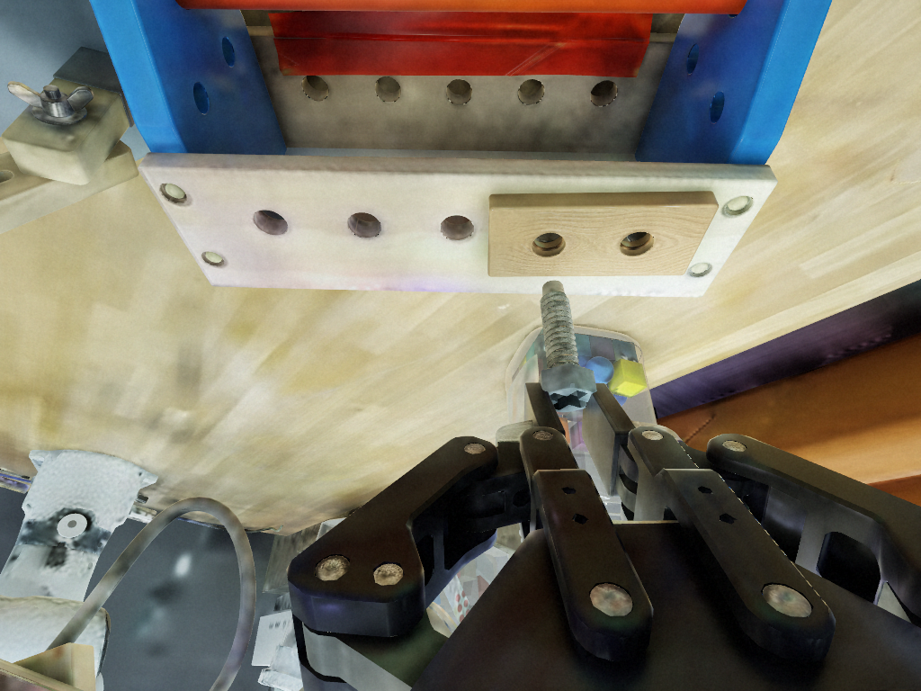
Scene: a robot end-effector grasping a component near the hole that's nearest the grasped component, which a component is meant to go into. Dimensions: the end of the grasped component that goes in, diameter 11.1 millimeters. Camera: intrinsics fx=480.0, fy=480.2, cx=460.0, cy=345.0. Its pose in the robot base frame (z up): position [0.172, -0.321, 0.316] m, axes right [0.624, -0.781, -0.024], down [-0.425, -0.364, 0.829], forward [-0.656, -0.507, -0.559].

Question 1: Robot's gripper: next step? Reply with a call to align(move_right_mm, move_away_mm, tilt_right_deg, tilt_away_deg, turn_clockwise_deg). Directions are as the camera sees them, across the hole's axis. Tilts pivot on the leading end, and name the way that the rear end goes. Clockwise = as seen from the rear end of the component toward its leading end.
align(0.2, -2.3, -1, -1, 0)

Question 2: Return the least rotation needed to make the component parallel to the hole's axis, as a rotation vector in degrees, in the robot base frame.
[-1, 0, 0]

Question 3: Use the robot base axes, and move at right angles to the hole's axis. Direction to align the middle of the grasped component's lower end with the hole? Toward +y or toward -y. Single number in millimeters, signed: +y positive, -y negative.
2

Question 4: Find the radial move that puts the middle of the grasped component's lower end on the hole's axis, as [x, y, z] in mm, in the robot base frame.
[1.6, 1.6, 0.0]

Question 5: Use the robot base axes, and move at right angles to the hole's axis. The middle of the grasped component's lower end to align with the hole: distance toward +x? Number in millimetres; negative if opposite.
2

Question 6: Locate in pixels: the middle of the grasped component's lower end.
(552, 286)

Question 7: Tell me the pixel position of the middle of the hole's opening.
(548, 245)

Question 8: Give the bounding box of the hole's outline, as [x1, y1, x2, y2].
[532, 233, 564, 257]

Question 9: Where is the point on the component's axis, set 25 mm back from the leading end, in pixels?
(559, 338)

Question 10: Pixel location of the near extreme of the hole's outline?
(547, 233)

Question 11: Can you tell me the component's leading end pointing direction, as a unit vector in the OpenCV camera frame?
[0.00, -0.84, 0.55]

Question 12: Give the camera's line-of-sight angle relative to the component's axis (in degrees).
50.6

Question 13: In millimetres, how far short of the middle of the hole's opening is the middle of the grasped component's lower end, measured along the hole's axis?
20 mm

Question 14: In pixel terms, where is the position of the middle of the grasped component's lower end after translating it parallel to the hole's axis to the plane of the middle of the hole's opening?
(548, 249)

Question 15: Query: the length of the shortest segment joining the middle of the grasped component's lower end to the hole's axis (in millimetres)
2
